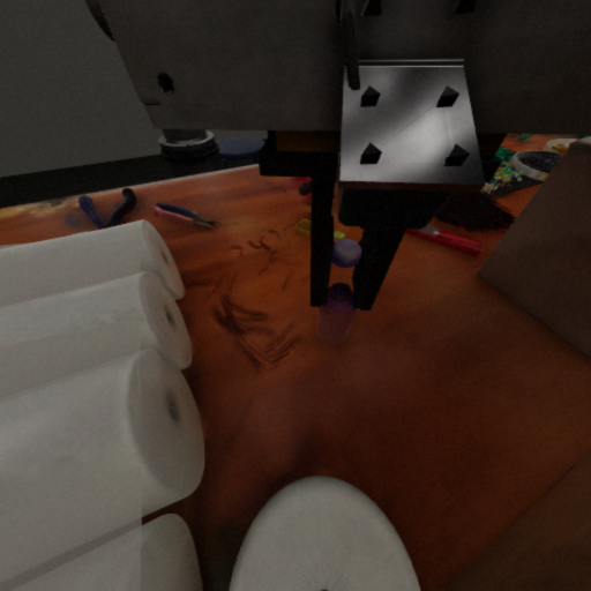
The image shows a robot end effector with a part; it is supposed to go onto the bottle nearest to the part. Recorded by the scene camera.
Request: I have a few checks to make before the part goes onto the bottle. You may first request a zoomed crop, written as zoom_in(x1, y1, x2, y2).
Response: zoom_in(280, 200, 400, 320)
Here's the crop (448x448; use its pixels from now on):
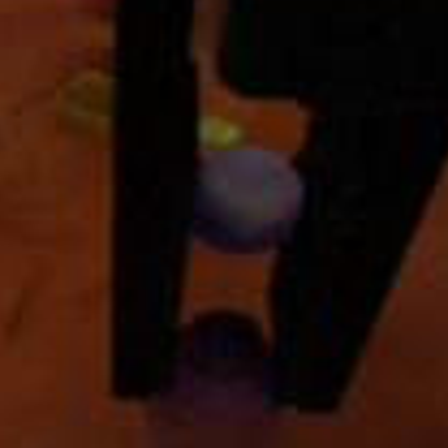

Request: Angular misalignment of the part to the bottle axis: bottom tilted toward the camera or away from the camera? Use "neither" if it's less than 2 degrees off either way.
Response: away

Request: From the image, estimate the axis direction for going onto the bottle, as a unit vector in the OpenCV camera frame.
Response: [0.01, 0.65, 0.76]

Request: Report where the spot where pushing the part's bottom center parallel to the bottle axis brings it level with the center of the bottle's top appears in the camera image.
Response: (222, 291)

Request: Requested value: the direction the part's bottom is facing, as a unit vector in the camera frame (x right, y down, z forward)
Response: [0.05, 0.33, 0.94]

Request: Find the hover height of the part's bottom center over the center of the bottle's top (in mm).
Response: 17.9 mm

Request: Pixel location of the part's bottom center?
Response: (238, 212)

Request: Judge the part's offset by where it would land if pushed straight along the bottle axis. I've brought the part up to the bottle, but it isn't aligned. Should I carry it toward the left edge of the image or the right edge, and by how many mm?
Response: The right edge, 2.0 mm

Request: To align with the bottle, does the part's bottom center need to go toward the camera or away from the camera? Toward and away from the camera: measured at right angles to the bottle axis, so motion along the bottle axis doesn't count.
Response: toward

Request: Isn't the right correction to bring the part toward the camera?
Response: Yes

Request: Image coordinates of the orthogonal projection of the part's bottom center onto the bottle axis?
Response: (242, 258)

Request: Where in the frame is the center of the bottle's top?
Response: (225, 336)
